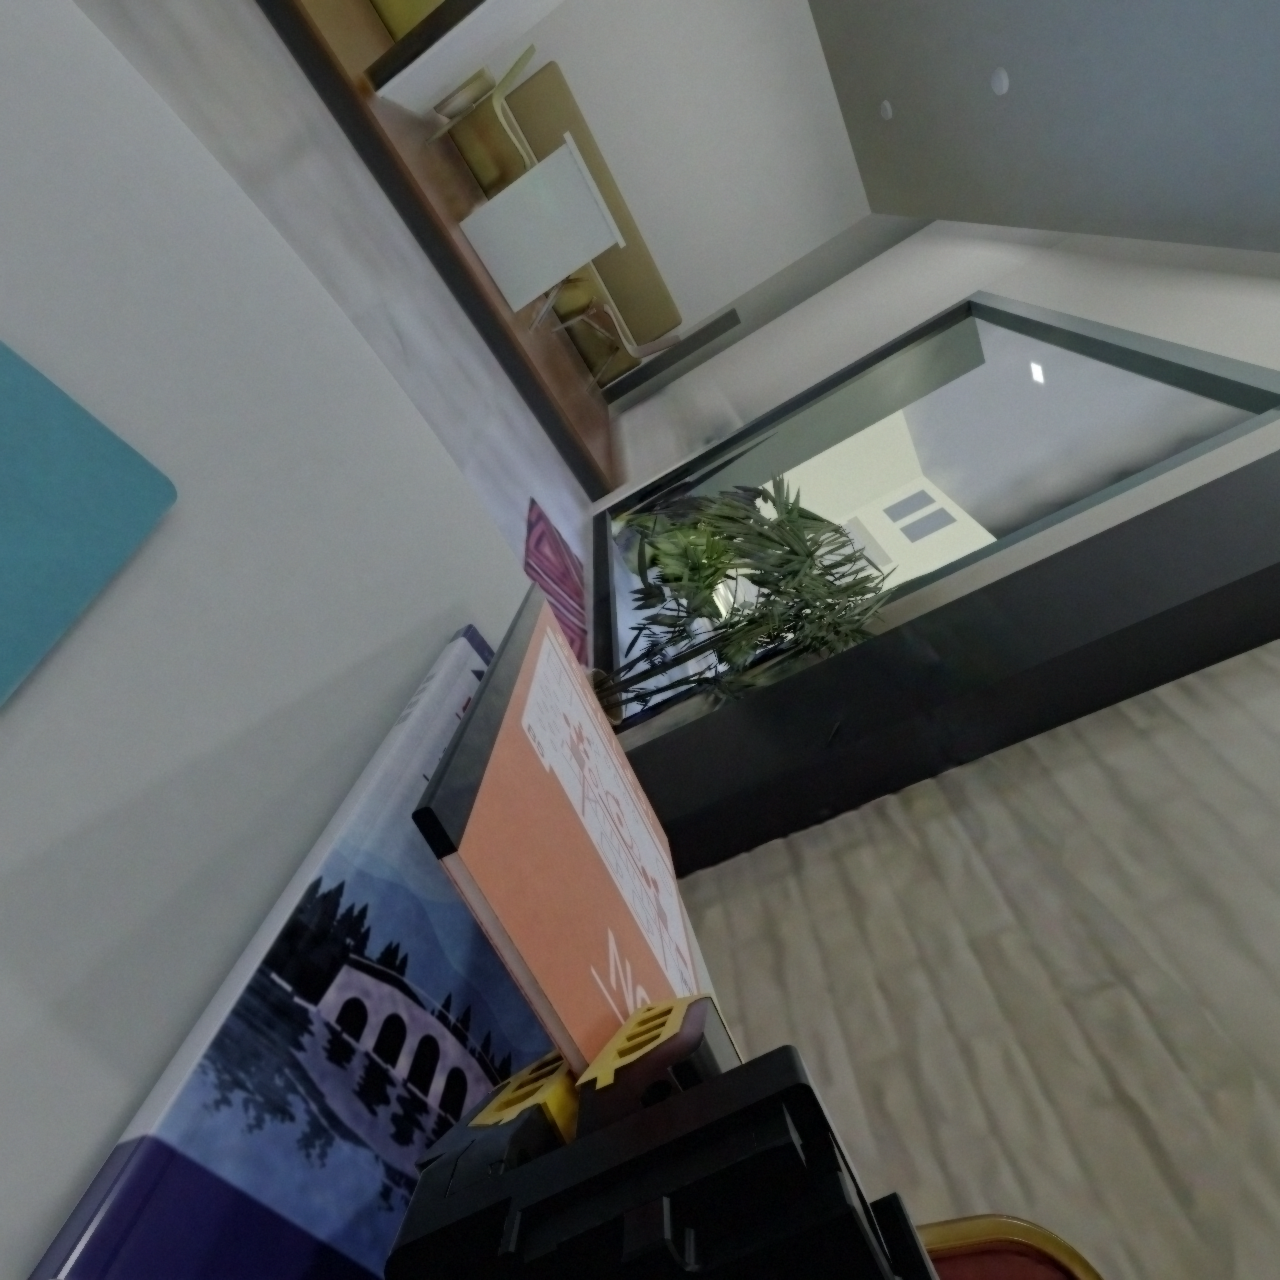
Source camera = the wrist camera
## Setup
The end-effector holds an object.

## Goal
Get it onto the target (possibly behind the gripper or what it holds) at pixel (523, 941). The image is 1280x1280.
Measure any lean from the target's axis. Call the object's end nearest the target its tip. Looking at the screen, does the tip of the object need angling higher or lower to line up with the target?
Higher

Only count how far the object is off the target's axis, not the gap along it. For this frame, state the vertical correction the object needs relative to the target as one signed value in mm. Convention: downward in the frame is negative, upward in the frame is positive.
-26.2 mm

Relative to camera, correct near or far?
Near

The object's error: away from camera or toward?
Away from the camera.

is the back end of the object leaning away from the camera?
yes
